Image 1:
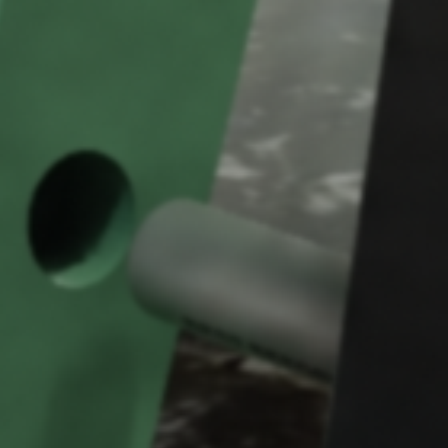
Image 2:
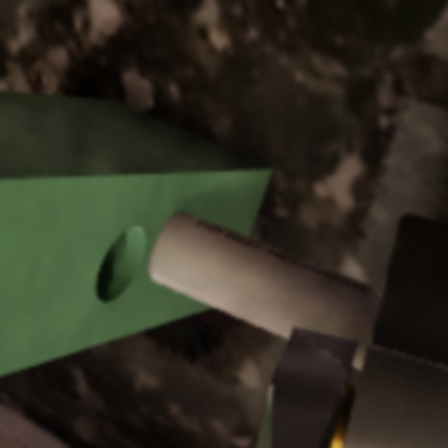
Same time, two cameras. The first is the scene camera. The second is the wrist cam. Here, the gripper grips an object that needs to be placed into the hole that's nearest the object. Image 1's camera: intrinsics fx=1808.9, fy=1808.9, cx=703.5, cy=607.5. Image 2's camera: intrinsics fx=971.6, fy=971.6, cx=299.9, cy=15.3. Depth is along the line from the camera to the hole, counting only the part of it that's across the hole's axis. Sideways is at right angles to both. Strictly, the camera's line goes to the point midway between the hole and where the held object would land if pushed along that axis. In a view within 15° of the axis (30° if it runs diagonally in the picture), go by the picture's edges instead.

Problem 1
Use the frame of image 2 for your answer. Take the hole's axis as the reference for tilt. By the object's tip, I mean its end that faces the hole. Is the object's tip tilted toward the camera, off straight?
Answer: Yes.
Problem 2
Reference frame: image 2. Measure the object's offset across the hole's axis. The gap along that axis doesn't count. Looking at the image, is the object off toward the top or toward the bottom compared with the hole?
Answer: It's off toward the top of the image.
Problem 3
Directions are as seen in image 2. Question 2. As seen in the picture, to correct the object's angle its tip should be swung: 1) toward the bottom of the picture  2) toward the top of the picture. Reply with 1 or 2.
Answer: 2
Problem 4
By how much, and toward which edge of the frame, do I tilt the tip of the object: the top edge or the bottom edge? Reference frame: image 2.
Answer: 3° toward the top edge
